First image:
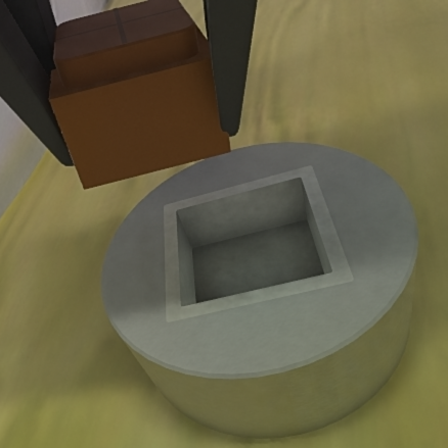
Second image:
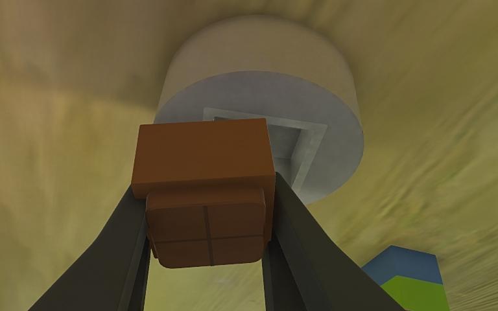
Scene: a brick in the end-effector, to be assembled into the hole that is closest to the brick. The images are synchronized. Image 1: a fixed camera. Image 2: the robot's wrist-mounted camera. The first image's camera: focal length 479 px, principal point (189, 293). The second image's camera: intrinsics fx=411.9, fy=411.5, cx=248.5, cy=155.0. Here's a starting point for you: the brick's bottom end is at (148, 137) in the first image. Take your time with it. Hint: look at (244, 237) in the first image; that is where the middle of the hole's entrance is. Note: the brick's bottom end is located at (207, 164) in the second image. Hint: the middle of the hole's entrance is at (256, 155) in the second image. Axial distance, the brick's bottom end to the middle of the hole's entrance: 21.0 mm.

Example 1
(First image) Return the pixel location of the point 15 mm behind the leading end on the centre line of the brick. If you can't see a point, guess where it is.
(131, 71)
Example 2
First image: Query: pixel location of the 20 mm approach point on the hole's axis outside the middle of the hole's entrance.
(224, 168)
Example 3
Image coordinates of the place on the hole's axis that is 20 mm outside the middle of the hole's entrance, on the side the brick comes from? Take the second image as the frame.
(254, 203)
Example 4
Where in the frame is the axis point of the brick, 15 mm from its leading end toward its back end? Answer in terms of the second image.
(208, 207)
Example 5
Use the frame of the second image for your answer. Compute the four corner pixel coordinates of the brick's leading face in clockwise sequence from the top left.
(139, 124), (266, 117), (263, 196), (159, 202)
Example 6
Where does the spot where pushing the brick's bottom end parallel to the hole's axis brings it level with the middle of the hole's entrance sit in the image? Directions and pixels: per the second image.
(215, 111)
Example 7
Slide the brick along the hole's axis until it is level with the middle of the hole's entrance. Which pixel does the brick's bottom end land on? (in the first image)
(176, 205)
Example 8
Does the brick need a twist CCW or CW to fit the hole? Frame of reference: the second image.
It needs an 8.7° twist CW.
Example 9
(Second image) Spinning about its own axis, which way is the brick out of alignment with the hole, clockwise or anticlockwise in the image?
It's out anticlockwise.
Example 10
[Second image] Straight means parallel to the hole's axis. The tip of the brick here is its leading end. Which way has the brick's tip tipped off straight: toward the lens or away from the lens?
Away from the lens, by 4.6°.
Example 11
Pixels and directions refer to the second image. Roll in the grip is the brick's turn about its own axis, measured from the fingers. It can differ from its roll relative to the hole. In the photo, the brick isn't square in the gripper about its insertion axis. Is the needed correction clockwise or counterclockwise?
Clockwise
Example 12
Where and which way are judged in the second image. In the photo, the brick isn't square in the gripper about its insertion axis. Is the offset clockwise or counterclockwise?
Counterclockwise
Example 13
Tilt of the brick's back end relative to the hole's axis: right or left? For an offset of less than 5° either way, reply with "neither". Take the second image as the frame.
Right
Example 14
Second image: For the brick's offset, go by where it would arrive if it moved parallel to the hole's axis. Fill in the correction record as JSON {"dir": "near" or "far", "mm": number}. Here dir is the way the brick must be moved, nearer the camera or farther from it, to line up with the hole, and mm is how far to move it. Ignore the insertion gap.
{"dir": "far", "mm": 19.4}
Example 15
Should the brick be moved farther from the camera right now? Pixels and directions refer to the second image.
Yes
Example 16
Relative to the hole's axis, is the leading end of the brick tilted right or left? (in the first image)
Left
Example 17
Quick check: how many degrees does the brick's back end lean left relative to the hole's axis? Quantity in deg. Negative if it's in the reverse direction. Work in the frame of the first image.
-7.4
